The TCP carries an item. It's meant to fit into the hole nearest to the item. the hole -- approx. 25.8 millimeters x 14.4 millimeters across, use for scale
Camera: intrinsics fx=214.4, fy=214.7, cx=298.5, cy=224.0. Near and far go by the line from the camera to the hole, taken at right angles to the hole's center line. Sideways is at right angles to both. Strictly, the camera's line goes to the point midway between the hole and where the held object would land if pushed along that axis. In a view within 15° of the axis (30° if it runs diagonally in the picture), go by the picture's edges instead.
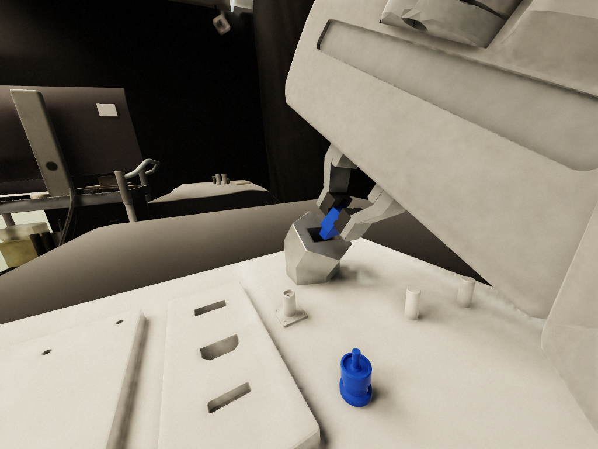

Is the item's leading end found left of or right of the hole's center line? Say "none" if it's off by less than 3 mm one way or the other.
Right
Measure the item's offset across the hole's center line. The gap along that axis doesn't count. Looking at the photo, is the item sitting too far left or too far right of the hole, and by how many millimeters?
Too far right, 4.7 mm
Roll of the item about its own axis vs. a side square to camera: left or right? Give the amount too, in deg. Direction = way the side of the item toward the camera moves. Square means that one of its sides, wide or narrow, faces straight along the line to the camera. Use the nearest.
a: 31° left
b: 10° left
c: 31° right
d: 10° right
a
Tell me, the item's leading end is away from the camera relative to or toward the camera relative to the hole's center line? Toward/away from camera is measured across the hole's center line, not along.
Toward
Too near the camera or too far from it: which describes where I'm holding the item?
Too near the camera.
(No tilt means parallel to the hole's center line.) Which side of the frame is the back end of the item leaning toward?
Left
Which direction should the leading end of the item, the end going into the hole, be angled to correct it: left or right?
left
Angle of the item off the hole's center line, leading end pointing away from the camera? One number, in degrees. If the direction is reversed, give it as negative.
4
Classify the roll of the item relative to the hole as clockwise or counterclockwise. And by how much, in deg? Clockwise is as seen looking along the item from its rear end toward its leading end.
Counterclockwise, 10°
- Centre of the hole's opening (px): x=323, y=233
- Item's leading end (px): x=330, y=233
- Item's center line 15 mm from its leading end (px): x=337, y=219
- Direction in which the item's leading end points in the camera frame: [-0.23, 0.70, 0.68]
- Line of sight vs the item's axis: 48°
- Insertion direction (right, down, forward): [-0.35, 0.67, 0.65]
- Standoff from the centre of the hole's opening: 7.6 mm
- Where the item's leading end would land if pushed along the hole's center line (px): x=326, y=239
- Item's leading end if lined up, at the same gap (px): x=327, y=227
